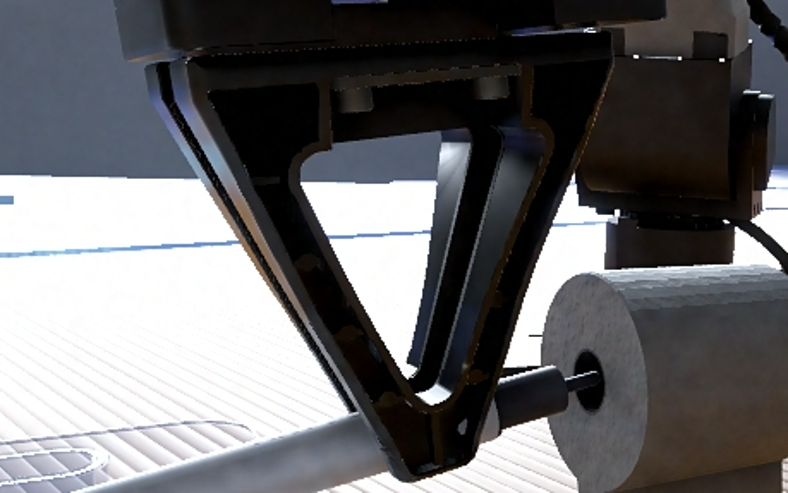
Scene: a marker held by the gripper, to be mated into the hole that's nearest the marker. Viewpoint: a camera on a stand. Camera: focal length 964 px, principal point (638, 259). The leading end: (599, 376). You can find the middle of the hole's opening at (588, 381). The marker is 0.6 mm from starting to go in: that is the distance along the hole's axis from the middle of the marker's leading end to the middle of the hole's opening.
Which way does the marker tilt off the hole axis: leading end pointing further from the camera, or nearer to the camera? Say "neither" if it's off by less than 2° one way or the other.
Nearer

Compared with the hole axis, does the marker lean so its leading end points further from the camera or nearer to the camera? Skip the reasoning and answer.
Nearer

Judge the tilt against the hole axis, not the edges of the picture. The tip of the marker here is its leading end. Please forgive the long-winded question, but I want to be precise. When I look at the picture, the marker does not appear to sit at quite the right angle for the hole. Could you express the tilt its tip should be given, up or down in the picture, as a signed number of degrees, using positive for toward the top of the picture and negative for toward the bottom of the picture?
-8°

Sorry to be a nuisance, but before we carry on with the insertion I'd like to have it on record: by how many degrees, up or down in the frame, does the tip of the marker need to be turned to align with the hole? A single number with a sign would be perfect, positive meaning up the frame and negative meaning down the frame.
-8°

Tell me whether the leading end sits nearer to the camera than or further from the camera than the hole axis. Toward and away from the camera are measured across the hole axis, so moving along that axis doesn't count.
Nearer

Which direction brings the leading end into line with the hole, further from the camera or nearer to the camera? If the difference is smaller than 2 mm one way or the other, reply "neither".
Further

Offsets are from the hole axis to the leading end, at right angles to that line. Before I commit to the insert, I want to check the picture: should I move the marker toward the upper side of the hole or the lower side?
Move it toward the lower side in the picture.

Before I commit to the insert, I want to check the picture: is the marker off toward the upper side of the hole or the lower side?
It's off toward the upper side in the picture.

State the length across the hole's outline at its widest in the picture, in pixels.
61

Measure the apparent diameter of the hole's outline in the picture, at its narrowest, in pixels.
29

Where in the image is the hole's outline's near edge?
(603, 379)

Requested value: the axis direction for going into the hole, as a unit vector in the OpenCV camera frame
[0.84, -0.03, 0.54]

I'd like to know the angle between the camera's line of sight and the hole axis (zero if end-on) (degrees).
61

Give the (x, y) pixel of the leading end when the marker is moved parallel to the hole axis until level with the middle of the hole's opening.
(602, 376)

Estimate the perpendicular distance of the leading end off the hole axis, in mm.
5.7
